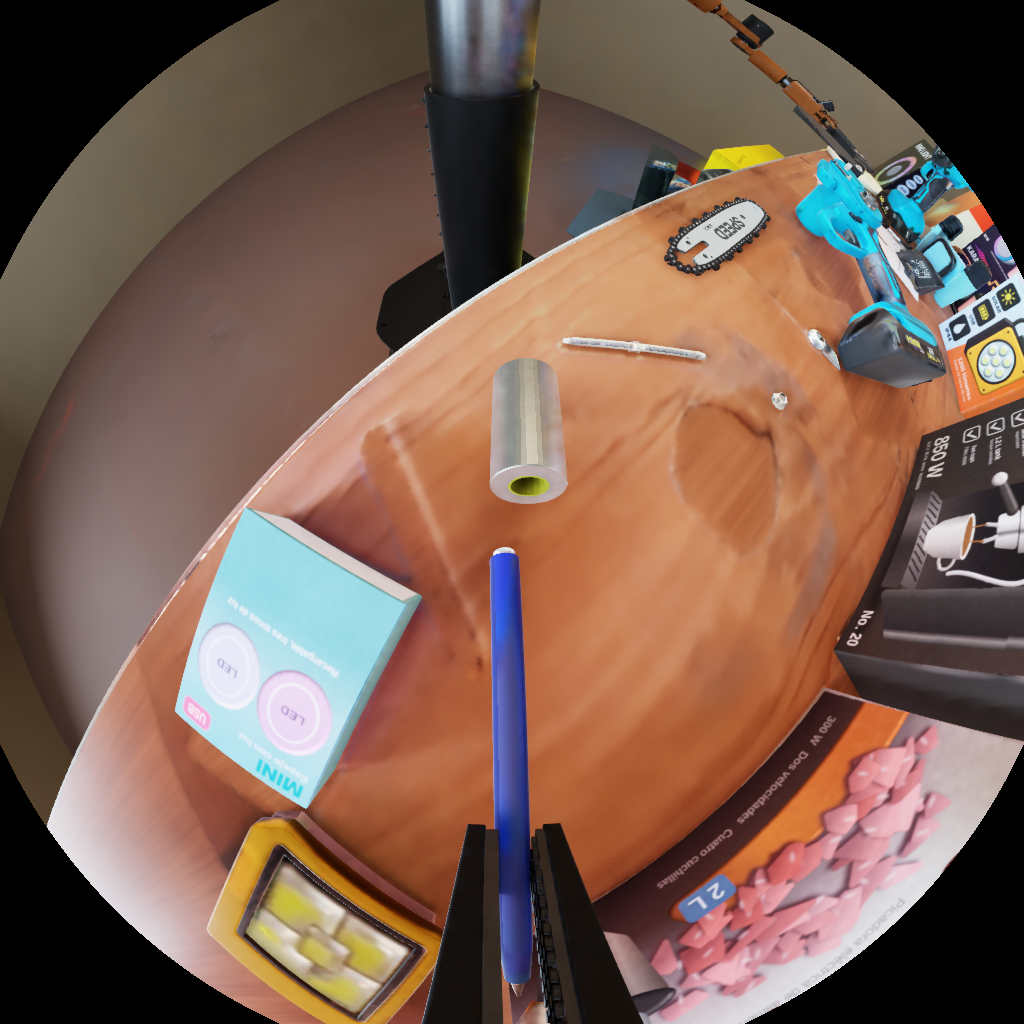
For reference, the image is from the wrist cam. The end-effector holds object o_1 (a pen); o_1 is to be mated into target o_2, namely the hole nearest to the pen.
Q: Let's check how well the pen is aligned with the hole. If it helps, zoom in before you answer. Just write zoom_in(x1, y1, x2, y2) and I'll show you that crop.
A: zoom_in(410, 390, 640, 620)
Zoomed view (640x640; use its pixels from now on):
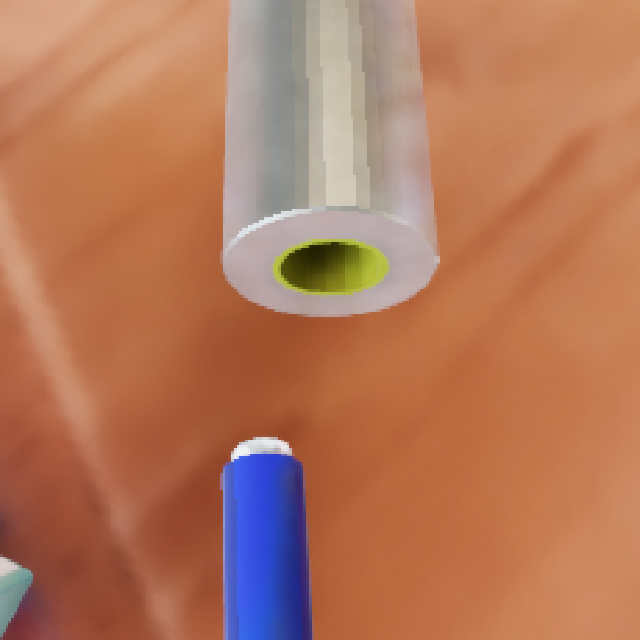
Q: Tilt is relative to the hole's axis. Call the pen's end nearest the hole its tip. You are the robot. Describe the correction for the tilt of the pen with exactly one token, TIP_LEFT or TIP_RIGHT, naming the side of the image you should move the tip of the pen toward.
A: TIP_RIGHT
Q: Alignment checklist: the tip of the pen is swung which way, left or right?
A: left
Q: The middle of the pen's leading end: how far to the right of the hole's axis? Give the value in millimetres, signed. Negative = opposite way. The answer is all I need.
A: -8
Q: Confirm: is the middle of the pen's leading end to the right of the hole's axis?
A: no
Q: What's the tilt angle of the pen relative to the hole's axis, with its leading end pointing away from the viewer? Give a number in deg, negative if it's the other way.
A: 7
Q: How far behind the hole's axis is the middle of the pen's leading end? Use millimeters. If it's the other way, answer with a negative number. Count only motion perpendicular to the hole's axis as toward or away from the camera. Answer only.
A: -4
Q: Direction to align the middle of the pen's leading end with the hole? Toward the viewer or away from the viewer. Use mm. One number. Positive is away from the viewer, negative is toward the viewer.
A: 4
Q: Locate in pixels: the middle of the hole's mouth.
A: (330, 268)
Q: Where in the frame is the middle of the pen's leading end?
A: (262, 451)
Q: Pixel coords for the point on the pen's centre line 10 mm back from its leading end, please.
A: (264, 531)
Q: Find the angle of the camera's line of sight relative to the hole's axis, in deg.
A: 60
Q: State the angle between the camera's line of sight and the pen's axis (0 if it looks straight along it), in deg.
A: 63
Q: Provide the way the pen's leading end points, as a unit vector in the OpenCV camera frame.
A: [-0.03, -0.84, 0.55]
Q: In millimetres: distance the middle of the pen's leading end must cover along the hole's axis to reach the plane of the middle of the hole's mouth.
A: 26 mm
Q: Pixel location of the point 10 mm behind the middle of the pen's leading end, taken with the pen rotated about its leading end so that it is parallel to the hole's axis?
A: (262, 535)
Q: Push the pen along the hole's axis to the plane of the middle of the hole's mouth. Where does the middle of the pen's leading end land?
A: (263, 253)
